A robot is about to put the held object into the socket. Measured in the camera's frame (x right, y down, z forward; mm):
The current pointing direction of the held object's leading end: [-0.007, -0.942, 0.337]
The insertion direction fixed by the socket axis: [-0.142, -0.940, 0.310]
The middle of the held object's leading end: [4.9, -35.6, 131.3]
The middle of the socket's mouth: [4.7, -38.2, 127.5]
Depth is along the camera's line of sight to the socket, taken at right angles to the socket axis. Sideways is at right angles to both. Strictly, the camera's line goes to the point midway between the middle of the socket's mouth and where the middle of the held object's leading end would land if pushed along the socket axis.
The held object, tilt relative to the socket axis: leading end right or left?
right
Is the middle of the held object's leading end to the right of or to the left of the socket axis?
left
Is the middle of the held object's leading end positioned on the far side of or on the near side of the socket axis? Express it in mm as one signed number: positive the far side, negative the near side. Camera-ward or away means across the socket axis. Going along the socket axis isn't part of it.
4
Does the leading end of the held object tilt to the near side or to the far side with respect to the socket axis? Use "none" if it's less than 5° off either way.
none
